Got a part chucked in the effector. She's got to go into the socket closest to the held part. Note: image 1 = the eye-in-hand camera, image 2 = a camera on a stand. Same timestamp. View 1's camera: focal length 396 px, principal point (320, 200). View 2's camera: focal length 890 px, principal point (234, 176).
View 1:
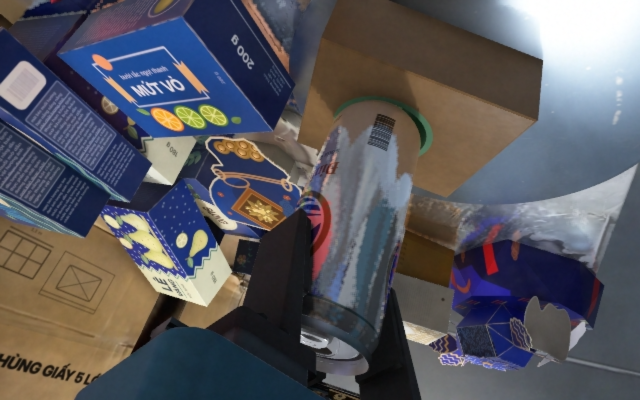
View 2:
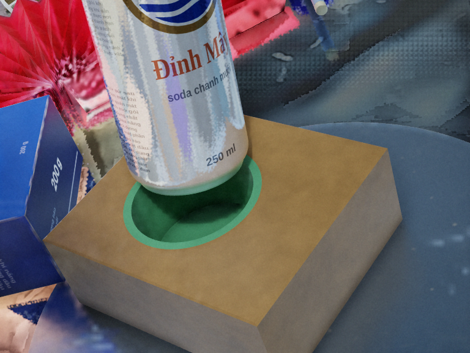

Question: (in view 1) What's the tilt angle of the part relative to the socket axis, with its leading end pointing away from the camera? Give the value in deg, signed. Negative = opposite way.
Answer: 12

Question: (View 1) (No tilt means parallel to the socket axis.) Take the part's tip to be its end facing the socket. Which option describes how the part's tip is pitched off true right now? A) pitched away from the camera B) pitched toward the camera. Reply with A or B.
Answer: A

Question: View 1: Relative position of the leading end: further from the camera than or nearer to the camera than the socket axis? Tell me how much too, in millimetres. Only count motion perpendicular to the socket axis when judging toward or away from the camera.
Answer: Nearer, 9.1 mm

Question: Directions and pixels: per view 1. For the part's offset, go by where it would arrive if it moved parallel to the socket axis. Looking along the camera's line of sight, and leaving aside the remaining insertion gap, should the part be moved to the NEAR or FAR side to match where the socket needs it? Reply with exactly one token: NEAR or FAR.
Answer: FAR

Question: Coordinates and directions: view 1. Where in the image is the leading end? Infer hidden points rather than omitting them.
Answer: (377, 131)

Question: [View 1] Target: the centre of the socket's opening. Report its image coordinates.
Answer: (381, 132)

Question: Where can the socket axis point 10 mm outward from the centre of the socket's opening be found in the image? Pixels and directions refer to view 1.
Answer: (377, 144)

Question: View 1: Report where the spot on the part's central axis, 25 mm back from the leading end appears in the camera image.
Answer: (368, 160)

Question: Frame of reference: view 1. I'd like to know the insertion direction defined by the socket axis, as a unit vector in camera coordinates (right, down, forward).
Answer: [0.30, -0.86, 0.42]

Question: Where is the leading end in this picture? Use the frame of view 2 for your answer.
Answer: (191, 167)

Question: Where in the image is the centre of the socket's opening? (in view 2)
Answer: (191, 194)

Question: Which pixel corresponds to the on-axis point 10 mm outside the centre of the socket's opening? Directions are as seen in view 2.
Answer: (184, 178)

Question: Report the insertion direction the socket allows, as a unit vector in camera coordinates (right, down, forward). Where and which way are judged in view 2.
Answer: [0.27, 0.72, 0.64]

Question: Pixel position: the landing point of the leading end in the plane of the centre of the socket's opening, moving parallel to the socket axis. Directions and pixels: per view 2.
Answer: (196, 179)

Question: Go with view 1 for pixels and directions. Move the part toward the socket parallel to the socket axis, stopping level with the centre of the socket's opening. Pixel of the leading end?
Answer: (380, 122)

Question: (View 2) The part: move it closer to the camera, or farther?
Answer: Closer
